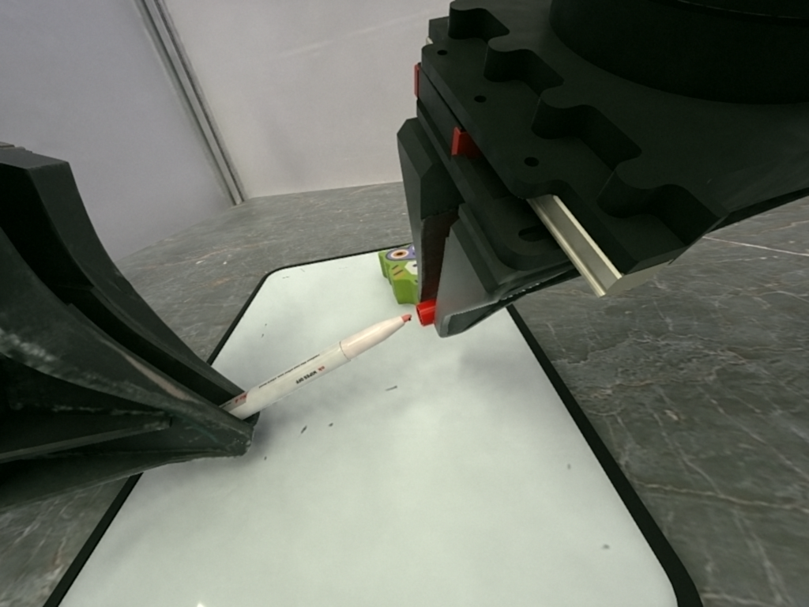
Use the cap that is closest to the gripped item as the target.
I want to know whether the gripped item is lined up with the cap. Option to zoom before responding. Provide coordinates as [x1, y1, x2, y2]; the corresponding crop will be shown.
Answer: [350, 280, 460, 390]
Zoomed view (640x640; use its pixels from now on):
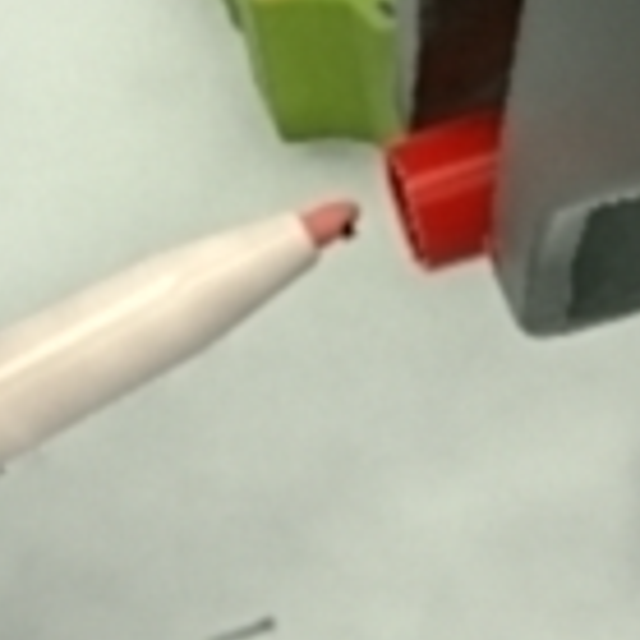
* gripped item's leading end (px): (359, 208)
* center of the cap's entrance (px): (404, 210)
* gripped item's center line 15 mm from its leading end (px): (183, 303)
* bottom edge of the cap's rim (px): (421, 265)
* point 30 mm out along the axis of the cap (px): (26, 325)
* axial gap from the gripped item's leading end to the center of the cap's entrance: 4 mm
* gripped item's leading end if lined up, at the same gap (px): (357, 224)
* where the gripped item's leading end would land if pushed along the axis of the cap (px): (408, 193)
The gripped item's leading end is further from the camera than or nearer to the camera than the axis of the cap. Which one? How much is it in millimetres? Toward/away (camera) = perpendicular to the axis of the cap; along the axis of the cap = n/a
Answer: Hard to tell from this view: somewhere between 10 mm nearer and 1 mm further. A closer look or another angle would help.
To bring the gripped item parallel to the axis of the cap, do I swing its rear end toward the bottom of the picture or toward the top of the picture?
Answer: up
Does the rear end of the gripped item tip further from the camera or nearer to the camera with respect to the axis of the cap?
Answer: further
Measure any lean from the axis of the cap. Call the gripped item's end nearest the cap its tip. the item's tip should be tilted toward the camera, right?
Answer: no
